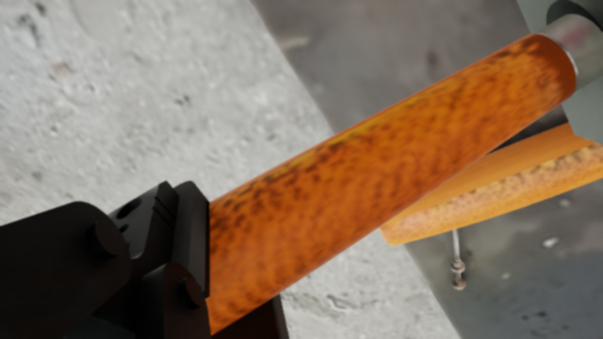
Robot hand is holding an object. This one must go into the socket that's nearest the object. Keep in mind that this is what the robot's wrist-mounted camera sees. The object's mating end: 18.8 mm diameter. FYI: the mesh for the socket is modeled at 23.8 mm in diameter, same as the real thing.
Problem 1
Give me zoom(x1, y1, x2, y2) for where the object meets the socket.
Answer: zoom(303, 0, 603, 300)
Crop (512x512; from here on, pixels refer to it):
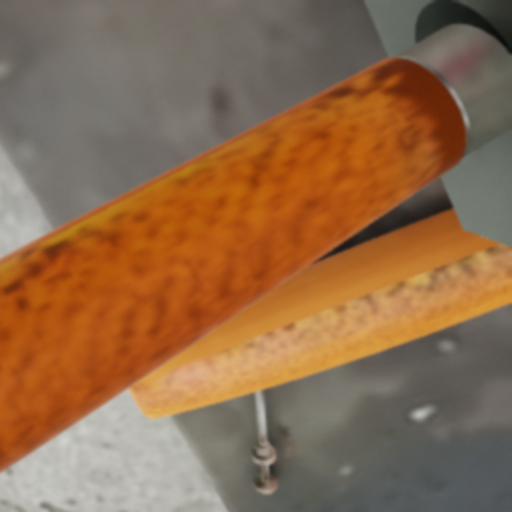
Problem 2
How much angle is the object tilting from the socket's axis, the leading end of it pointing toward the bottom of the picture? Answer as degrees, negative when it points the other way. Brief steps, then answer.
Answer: Leading end at (485, 73)
50 mm back along its center line: (182, 252)
If it were straight, that would be at (179, 255)
The difference has a component of 1.6 px toward the top of the picture
At about 6.73 px/mm, that's 1.6 / 6.73 = 0.2 mm
Its back end leans asin(0.2 / 50) = 0° that way
Answer: 0
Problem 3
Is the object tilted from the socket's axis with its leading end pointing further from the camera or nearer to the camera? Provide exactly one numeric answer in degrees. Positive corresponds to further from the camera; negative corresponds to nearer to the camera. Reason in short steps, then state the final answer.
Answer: Leading end at (485, 73)
50 mm back along its center line: (182, 252)
If it were straight, that would be at (179, 255)
The difference has a component of 3.1 px nearer to the camera
At about 0.76 px/mm, that's 3.1 / 0.76 = 4.1 mm
Its back end leans asin(4.1 / 50) = 5° that way, so its leading end points further from the camera
Answer: 5
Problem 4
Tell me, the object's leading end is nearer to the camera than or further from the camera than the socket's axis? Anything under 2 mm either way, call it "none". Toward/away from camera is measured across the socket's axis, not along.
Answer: Nearer
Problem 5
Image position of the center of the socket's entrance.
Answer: (466, 67)
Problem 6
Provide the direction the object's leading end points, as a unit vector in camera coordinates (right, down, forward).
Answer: [0.86, -0.51, -0.04]
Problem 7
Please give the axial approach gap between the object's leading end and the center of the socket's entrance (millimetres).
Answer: 5.4
